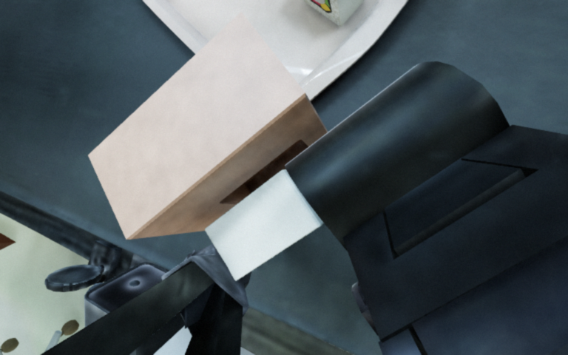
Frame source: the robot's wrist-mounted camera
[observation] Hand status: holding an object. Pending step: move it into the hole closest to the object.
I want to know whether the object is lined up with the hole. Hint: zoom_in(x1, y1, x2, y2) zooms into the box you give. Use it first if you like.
zoom_in(90, 30, 390, 330)
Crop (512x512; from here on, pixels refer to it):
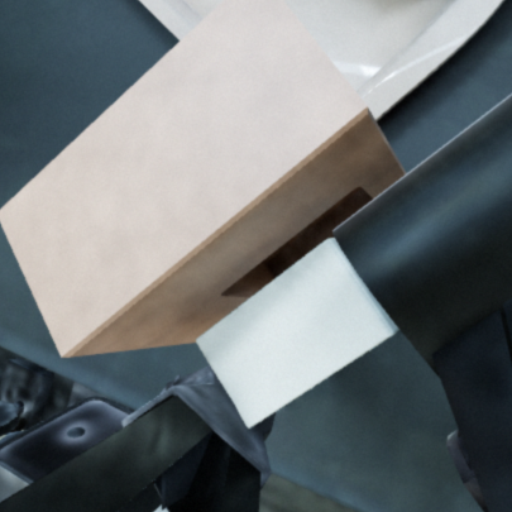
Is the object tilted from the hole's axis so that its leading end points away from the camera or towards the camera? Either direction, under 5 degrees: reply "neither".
Towards
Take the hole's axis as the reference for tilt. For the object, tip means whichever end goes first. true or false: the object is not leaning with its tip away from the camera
true
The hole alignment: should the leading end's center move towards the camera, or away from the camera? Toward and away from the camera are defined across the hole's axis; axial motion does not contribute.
Away
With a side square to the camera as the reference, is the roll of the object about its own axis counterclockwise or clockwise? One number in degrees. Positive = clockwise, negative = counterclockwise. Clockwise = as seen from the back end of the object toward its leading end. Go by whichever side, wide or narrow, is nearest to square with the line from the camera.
-24
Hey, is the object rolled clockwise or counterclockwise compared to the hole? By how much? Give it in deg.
Counterclockwise, 7 degrees
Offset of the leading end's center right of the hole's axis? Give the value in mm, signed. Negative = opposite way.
-8.4
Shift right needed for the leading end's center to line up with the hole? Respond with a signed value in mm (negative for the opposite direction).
+8.4
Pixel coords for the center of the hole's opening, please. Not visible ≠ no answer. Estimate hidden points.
(317, 252)
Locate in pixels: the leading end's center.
(294, 281)
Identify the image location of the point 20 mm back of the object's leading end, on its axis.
(341, 354)
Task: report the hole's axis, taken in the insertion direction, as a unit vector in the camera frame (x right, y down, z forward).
[-0.54, -0.79, 0.27]
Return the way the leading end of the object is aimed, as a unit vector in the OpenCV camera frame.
[-0.55, -0.82, 0.16]
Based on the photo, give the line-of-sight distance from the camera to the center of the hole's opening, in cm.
11.7 cm
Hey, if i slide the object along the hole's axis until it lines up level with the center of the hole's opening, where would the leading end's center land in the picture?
(285, 267)
